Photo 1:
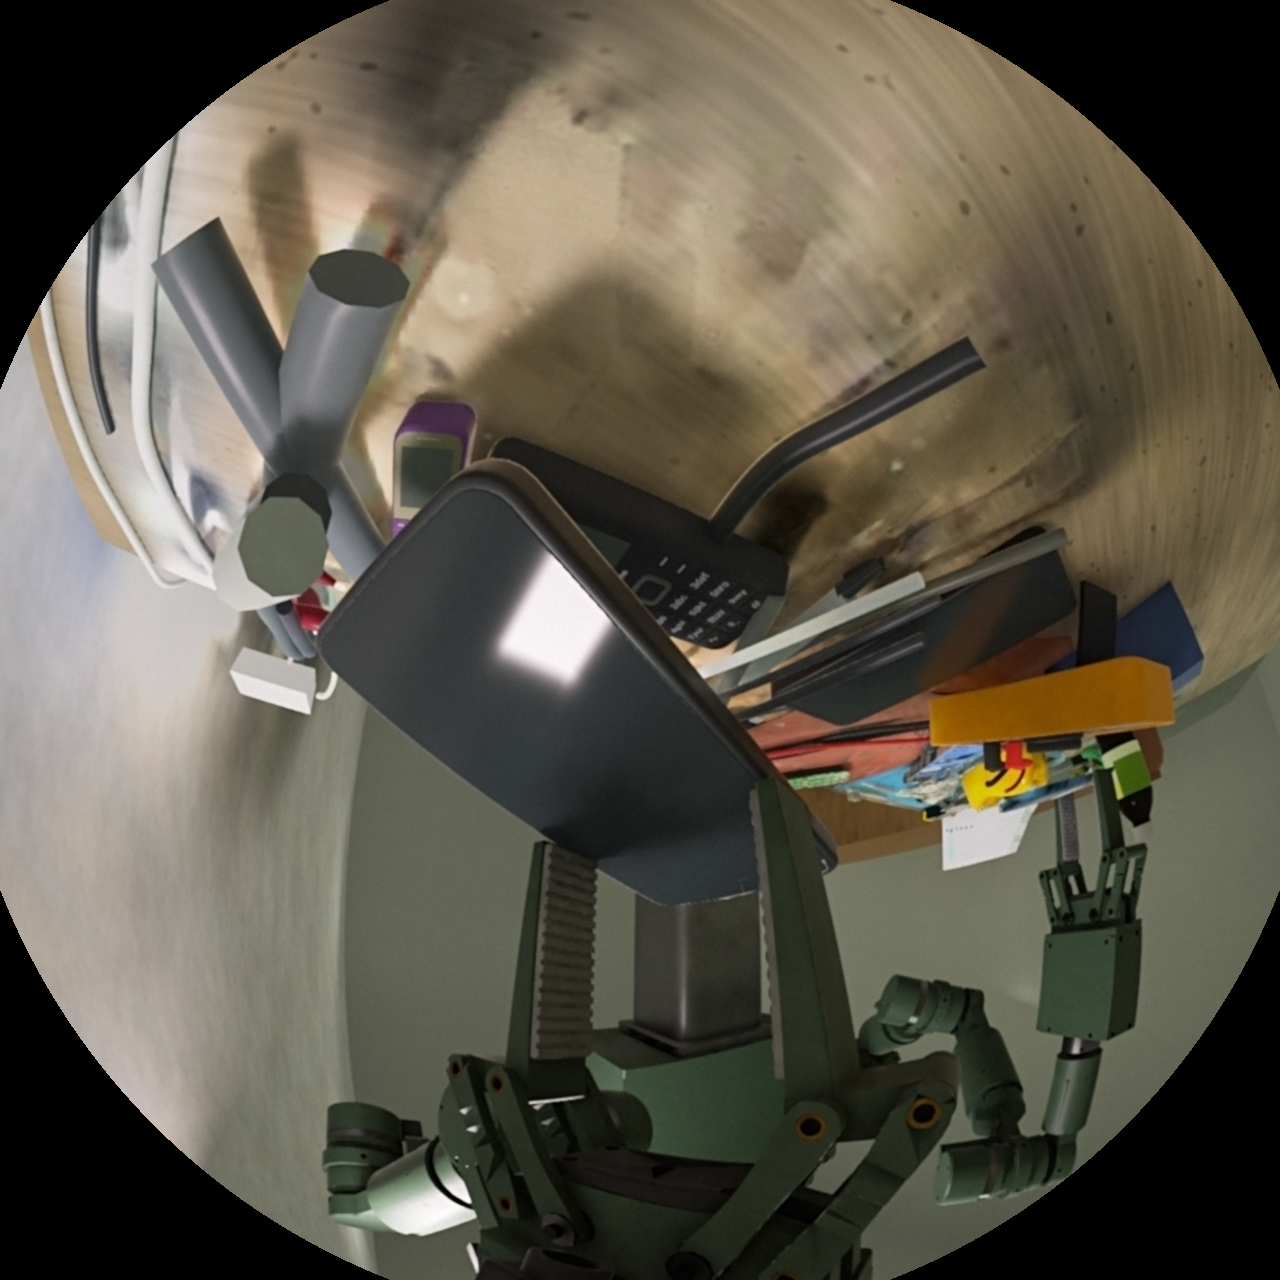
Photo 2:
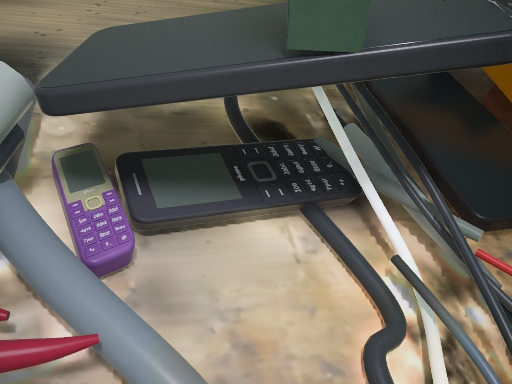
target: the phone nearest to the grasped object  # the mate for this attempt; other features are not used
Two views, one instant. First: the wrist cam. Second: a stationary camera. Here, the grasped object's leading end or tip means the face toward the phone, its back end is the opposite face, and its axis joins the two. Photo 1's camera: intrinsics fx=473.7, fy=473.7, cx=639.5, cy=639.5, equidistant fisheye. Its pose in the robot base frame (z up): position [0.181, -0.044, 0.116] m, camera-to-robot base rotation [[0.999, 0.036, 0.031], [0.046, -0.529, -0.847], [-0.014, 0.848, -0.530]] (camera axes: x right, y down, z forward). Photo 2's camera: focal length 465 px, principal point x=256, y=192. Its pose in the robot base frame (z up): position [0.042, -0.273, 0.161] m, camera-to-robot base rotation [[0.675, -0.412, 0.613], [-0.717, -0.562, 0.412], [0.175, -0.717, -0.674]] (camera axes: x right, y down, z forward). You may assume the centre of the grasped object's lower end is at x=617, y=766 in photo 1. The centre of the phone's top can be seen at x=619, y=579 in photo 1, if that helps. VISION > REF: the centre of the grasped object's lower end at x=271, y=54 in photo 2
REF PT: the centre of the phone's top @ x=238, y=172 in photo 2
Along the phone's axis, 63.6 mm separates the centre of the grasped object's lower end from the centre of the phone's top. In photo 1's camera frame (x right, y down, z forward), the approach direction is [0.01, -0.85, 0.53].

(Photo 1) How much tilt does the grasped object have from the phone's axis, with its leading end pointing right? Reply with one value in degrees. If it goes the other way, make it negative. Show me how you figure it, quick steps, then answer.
Leading end at x=617, y=766
10 mm back along its center line: x=612, y=795
If it were straight, that would be at x=616, y=800
The difference has a component of 4.2 px left
At about 3.72 px/mm, that's 4.2 / 3.72 = 1.1 mm
Its back end leans asin(1.1 / 10) = 6° that way, so its leading end points right
Answer: +6
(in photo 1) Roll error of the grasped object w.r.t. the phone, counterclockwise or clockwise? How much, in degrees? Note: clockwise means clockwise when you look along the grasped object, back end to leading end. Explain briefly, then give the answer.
Across its leading end, its midline runs from x=526, y=796 to x=741, y=720
Matched to the phone, that would run from x=563, y=816 to x=700, y=687
So it's rolled about 22° clockwise
Answer: 22° clockwise
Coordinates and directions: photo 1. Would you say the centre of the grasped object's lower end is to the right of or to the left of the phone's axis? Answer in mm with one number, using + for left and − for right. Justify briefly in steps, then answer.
Leading end at x=617, y=766, phone at x=619, y=579
Gap along the axis ≈ 63.6 mm
Pushed straight on, it lands at x=624, y=585
Its miss has a component of 6.1 px right
Scale that way ≈ 2.92 px/mm
Offset = 6.1 / 2.92 = 2.1 mm
Answer: -2.1
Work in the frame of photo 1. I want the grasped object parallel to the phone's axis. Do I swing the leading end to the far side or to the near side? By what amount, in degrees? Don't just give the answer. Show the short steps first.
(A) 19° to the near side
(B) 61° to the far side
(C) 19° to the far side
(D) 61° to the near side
If it were straight, the grasped object would be seen about 73° from end-on
It's seen about 54° from end-on
Its back end leans 73 - 54 = 19° to the near side, so its leading end points to the far side
Answer: A
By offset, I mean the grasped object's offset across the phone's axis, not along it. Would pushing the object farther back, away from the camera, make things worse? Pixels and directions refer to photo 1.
Yes
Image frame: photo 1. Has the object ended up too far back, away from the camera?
Yes
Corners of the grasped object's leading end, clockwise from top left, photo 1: x=502, y=434, x=842, y=846, x=667, y=889, x=323, y=624
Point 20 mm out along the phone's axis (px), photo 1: x=616, y=628
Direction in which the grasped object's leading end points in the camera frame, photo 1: [0.11, -0.62, 0.78]
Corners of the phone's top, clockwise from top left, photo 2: x=117, y=151, x=316, y=136, x=354, y=192, x=131, y=220
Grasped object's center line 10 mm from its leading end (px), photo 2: x=268, y=28
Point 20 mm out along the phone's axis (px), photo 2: x=244, y=139
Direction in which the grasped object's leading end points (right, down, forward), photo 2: [0.14, 0.81, 0.57]
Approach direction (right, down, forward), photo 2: [-0.18, 0.72, 0.67]
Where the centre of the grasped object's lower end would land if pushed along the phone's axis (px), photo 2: x=245, y=174
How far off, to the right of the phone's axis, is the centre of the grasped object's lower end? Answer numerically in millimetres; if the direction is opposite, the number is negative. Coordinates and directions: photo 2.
+3.8
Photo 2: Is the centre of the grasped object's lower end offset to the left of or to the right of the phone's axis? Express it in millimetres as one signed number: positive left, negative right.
-3.8
